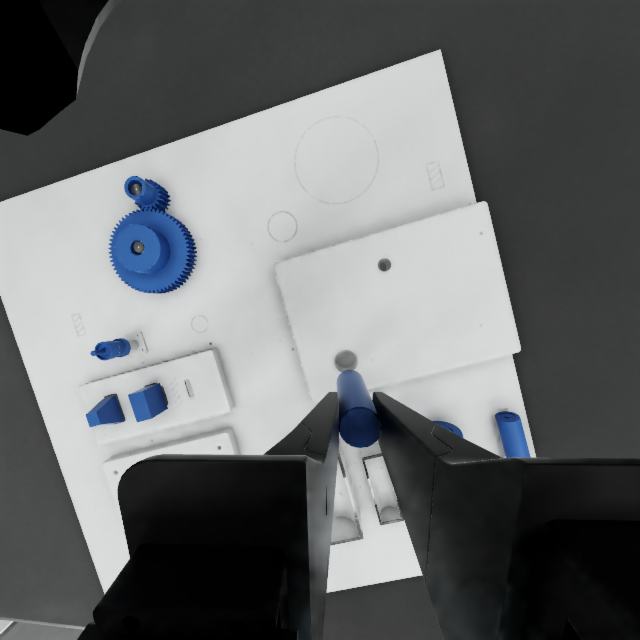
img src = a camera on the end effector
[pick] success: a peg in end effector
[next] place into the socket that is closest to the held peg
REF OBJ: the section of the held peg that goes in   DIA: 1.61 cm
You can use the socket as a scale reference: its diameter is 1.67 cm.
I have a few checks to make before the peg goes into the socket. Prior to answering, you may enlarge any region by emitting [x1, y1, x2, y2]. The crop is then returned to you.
[280, 320, 400, 440]
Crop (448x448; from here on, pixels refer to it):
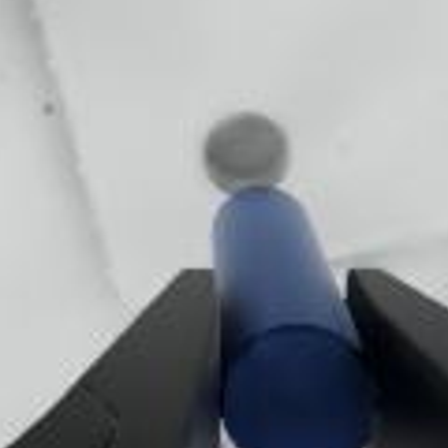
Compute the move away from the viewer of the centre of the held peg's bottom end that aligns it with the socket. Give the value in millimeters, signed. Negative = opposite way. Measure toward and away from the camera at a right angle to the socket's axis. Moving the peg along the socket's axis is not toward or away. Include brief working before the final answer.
Leading end at (261, 235), socket at (246, 155)
Gap along the axis ≈ 31.1 mm
Pushed straight in, it lands at (249, 180)
Its miss has a component of 24.9 px away from the viewer
Scale that way ≈ 5.11 px/mm
Offset = 24.9 / 5.11 = 4.9 mm
=> -4.9
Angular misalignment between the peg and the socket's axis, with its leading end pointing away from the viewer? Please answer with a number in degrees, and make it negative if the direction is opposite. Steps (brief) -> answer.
If it were straight, the peg would be seen about 19° from end-on
It's seen about 19° from end-on
Its rear end leans 19 - 19 = 0°
=> 0
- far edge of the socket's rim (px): (255, 198)
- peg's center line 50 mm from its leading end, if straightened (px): (298, 405)
